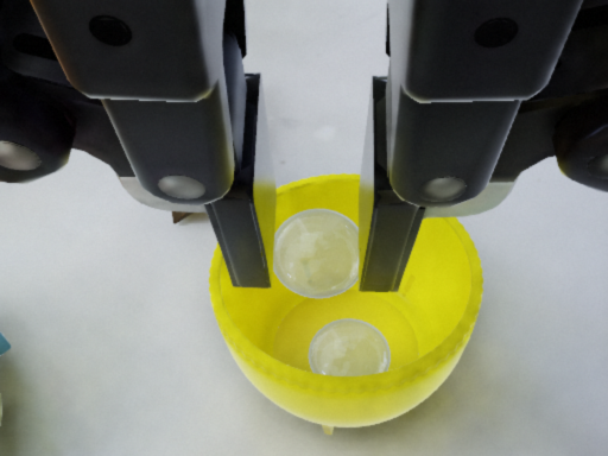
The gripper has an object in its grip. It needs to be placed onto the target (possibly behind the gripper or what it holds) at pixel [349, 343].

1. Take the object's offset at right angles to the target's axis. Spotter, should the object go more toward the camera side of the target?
No
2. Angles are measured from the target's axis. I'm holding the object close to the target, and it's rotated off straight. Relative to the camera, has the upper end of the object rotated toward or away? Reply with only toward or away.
toward
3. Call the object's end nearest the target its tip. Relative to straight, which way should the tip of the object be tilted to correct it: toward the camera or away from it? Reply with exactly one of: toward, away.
toward
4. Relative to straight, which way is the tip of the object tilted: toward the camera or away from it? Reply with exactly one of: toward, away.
away
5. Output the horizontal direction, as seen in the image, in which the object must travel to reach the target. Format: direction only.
right
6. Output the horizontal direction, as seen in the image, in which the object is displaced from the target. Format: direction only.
left
